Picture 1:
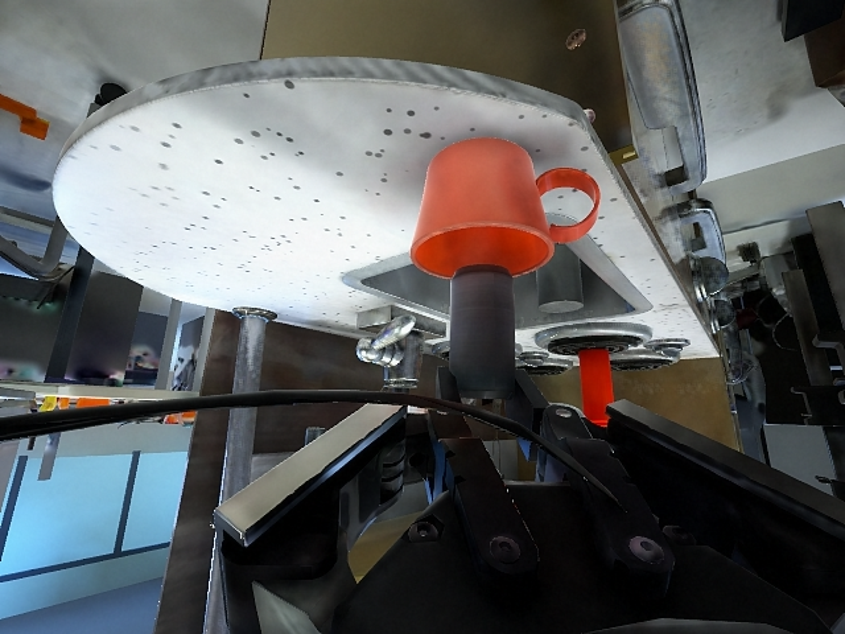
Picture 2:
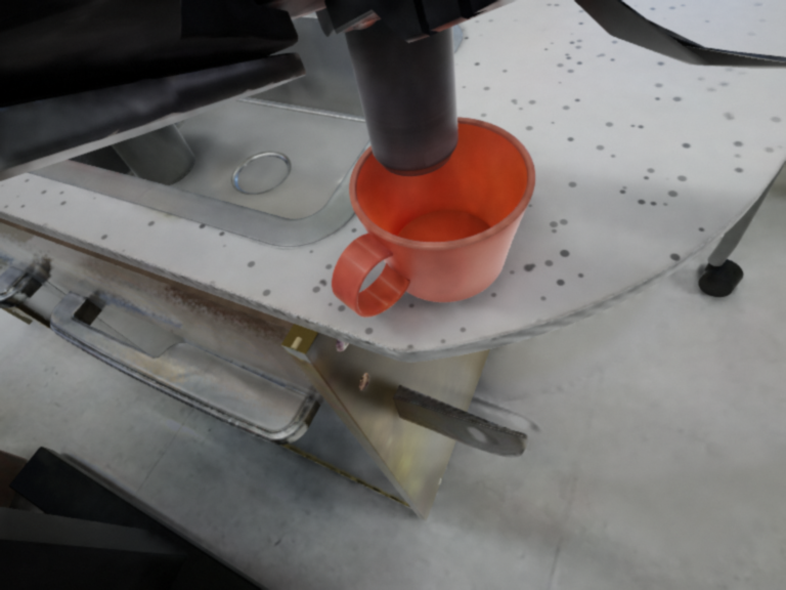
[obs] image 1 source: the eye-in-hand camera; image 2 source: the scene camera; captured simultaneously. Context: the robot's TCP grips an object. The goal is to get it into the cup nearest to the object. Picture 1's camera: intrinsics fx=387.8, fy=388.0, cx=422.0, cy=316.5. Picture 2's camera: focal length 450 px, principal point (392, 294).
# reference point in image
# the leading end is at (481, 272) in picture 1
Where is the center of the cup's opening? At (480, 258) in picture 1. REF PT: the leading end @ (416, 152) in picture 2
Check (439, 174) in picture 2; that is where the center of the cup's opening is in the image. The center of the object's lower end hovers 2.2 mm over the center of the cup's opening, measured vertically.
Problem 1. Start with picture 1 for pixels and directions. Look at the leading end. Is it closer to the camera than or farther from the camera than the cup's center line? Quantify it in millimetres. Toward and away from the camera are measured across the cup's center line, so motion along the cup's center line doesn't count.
11.4 mm farther

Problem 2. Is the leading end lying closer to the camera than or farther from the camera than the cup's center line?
Farther

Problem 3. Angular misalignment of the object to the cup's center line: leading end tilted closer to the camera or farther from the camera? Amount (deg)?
3° closer

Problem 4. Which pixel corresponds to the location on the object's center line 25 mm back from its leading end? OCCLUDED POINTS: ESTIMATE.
(481, 328)

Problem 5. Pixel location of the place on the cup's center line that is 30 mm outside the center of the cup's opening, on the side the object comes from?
(481, 328)

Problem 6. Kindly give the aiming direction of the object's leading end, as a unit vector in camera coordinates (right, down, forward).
[0.03, -0.98, 0.20]

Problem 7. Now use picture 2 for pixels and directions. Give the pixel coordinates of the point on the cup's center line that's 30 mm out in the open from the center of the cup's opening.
(432, 86)

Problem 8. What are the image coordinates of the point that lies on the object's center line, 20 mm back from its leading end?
(407, 94)

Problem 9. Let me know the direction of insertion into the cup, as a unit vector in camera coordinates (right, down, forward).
[0.14, 0.54, 0.83]

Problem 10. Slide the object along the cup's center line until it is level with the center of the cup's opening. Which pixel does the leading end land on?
(416, 157)

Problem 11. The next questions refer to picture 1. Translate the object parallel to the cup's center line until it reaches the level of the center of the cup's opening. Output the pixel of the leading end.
(481, 268)
